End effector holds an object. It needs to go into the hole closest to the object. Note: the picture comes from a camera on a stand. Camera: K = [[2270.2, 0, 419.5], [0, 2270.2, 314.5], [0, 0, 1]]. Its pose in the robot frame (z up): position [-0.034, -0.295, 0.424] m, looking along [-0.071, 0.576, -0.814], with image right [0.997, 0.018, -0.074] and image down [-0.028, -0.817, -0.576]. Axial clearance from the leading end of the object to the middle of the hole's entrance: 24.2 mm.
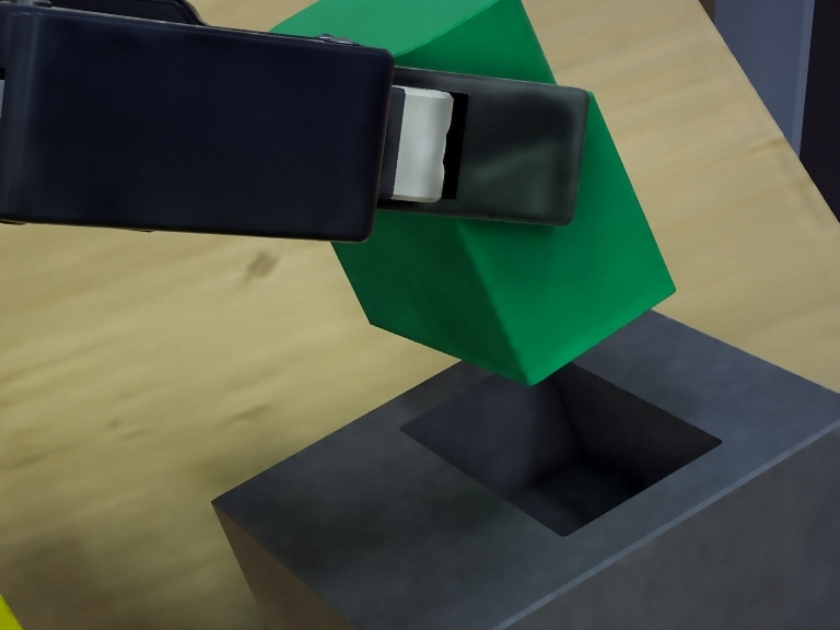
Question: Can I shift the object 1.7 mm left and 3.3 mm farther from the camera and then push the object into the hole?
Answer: No. That move goes the wrong way. Tilt the object's back end 4 degrees right and 2 degrees closer to the camera, pivoting on its leading end. Roll it 2 degrees clockwise, as seen from its back end. Move the object 1.7 mm left and 3.3 mm closer to the camera. Then guide it straight in.
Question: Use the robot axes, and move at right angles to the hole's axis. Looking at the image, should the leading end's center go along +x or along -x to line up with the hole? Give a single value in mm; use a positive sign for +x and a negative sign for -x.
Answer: -1.1
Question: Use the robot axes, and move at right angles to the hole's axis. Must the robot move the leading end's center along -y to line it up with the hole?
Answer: yes
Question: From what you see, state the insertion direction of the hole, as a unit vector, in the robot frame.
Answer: [0.28, -0.47, -0.84]
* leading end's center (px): [514, 308]
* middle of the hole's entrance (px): [551, 434]
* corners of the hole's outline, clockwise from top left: [397, 428], [541, 346], [725, 441], [563, 538]
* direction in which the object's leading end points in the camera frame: [0.40, 0.85, 0.35]
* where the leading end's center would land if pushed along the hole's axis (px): [557, 423]
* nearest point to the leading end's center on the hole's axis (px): [508, 319]
